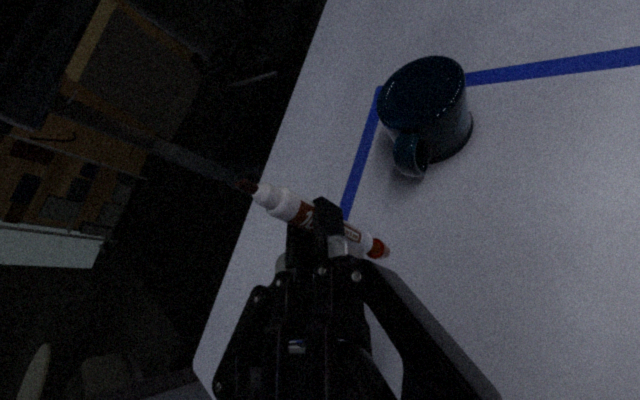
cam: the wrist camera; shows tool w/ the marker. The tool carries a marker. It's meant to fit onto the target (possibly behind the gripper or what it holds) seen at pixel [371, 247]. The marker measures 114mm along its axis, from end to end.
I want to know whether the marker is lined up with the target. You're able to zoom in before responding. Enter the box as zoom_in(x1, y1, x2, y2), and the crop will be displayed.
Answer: zoom_in(330, 210, 430, 310)
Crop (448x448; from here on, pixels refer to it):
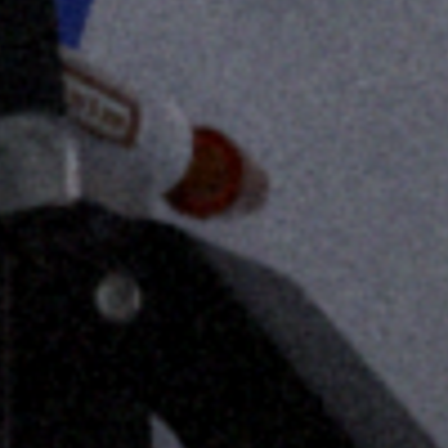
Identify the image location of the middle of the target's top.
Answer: (187, 168)
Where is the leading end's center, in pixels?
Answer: (147, 148)
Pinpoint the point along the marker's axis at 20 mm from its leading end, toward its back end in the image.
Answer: (86, 117)
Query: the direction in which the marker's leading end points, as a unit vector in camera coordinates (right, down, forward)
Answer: [0.63, 0.38, 0.68]
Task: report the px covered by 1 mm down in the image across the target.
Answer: 5.0
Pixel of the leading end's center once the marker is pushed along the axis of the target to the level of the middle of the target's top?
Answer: (207, 170)
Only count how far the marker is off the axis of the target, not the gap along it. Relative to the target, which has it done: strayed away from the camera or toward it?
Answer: toward
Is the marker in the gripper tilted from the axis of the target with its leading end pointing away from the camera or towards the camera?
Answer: Towards
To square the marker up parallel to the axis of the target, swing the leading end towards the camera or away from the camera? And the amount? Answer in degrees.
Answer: Away, 7°
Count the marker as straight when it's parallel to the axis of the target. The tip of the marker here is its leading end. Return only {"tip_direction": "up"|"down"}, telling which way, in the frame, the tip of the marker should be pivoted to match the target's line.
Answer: {"tip_direction": "up"}
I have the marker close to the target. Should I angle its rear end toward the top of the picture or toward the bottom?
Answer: Bottom
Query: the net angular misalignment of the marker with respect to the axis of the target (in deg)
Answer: 8°
